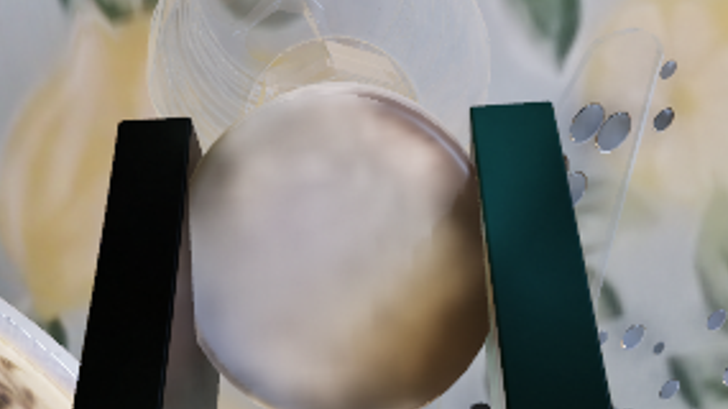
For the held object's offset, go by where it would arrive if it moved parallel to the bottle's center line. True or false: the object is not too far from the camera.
True
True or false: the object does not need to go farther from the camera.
False
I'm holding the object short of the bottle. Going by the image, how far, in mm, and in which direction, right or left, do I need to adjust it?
1.5 mm, right
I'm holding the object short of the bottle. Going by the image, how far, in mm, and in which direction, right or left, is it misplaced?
1.5 mm, left
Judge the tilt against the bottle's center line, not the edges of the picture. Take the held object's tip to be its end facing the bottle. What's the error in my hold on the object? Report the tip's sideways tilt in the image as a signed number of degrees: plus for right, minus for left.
5°
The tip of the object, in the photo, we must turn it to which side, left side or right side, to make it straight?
left
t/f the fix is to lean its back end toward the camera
false
